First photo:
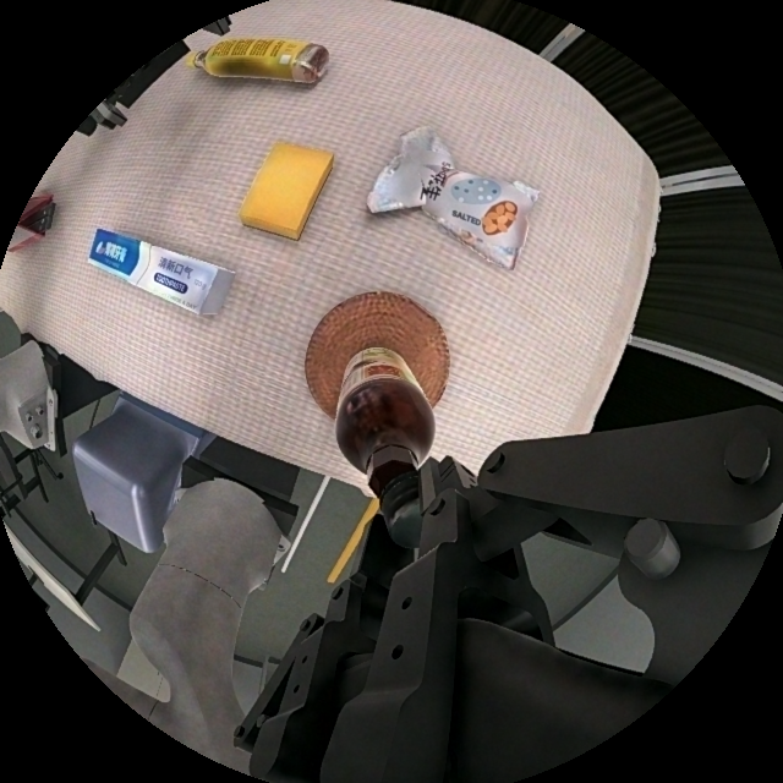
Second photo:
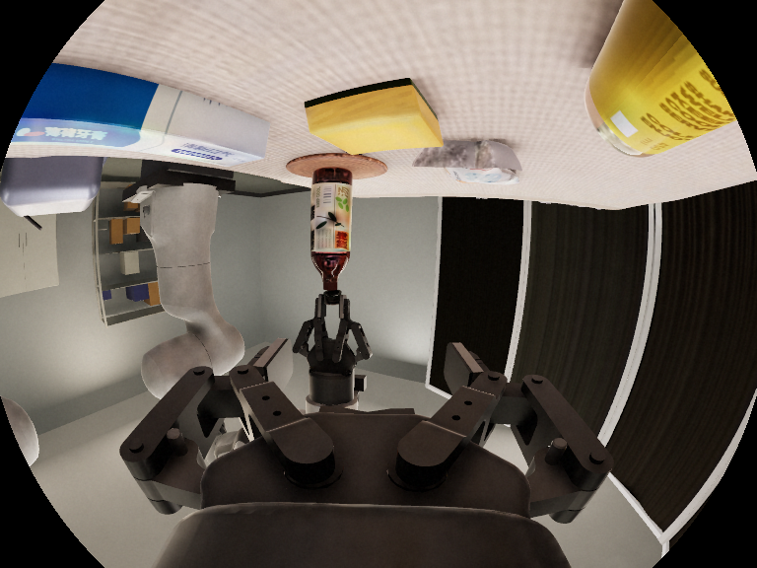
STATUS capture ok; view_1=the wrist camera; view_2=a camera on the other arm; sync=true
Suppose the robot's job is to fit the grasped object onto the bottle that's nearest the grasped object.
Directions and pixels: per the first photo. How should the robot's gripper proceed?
Tilt the grasped object's rear end 7.1° to the left and 4.2° nearer to the camera, pivoting on its leading end. Shift the grasped object 6.1 mm to the left and 5.2 mm nearer to the camera. Then push it straight on.
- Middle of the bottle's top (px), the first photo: x=395, y=482
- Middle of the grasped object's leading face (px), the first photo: x=413, y=497
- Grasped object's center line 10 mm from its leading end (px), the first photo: x=420, y=513
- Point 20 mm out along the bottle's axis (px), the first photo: x=400, y=512
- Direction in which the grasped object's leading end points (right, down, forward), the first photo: [-0.23, -0.35, 0.91]
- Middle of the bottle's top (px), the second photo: x=330, y=289
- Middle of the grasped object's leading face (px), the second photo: x=332, y=292
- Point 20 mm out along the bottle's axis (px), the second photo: x=330, y=301
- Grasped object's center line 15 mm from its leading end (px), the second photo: x=333, y=300
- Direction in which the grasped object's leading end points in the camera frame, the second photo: [-0.04, -0.95, -0.30]
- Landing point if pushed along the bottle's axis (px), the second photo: x=332, y=288
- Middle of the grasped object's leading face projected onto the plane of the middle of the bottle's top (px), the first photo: x=410, y=488
